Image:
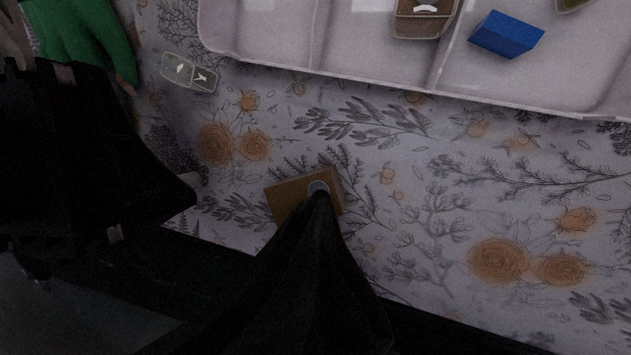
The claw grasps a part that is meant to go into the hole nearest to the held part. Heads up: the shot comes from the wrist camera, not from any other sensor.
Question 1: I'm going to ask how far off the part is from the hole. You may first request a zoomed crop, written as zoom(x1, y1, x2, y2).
zoom(280, 140, 380, 240)
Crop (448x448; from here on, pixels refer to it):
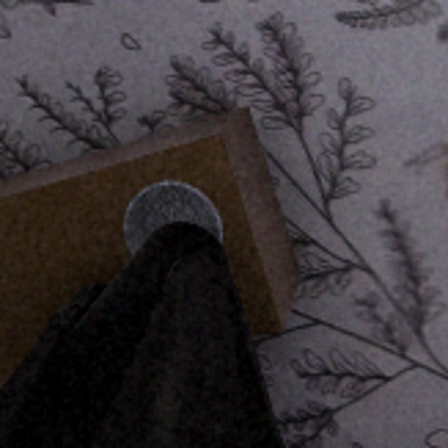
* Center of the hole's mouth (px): [172, 231]
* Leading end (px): [185, 263]
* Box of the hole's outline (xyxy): [127, 185, 218, 276]
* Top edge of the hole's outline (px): [172, 184]
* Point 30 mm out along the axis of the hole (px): [122, 292]
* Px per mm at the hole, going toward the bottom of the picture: 5.8
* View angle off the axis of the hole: 21°
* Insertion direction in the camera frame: [0.24, -0.21, 0.95]
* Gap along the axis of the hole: 0.9 mm
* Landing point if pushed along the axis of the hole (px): [186, 261]
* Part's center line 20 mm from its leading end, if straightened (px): [155, 306]
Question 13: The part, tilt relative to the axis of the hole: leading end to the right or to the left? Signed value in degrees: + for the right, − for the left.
3
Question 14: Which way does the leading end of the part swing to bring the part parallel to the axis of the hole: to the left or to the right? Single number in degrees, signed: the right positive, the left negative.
-3
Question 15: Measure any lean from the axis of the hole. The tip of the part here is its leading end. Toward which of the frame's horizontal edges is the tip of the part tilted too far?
Toward the top edge
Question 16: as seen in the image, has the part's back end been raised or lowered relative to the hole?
it's been lowered.
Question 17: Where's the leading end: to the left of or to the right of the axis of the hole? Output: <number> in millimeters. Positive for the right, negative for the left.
2.4
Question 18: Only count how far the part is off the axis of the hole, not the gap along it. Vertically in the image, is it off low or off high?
Low
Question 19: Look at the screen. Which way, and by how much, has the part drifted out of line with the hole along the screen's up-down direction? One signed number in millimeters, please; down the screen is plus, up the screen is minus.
+5.2 mm
